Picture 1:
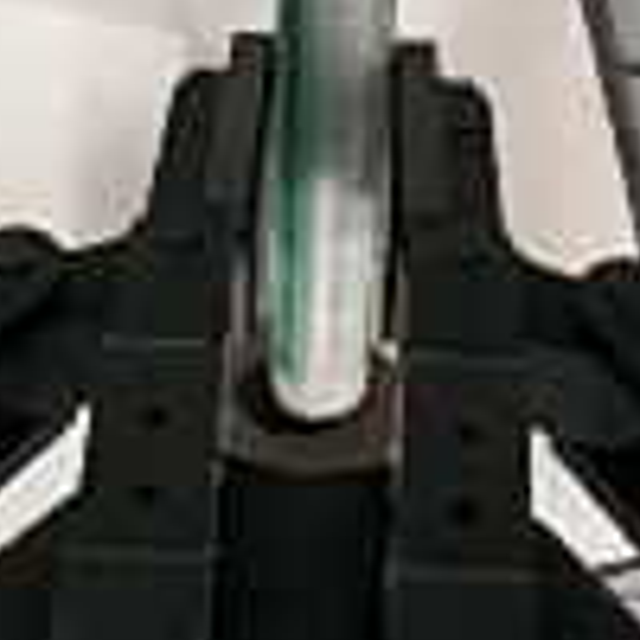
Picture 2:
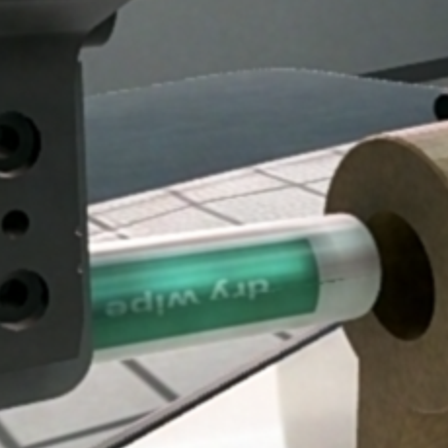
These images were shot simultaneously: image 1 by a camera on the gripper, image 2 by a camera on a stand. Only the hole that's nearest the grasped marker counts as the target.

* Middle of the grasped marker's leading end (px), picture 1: (317, 385)
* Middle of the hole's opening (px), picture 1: (293, 395)
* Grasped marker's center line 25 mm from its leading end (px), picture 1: (323, 279)
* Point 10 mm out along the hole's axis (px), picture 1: (300, 352)
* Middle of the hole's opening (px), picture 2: (394, 276)
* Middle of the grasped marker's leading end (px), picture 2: (352, 265)
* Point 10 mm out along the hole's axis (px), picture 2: (333, 291)
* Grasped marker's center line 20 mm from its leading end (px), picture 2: (232, 283)
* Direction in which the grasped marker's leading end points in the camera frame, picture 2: [0.89, -0.13, 0.44]
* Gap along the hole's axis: 4.7 mm
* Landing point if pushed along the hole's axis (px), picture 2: (380, 258)
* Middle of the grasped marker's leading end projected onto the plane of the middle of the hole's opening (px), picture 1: (314, 405)
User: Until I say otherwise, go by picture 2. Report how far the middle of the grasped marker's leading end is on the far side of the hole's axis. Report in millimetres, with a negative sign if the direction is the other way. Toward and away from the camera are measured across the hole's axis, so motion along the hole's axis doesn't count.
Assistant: +2.6
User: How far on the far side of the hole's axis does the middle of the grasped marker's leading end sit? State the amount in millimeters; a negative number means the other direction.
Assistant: +2.6
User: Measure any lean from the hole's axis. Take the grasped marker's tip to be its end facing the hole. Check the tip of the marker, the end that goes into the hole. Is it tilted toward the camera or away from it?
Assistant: Away from it
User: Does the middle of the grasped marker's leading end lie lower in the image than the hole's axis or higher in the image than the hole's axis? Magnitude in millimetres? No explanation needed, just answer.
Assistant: 2.9 mm higher
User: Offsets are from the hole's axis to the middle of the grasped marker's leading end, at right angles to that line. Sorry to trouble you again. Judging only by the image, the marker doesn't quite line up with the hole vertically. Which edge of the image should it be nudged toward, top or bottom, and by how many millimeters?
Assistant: Bottom, 2.9 mm
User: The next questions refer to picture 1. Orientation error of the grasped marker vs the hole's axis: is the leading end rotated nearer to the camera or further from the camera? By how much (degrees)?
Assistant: 6 degrees further
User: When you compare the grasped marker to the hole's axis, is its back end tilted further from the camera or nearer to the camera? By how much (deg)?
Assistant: 6 degrees nearer
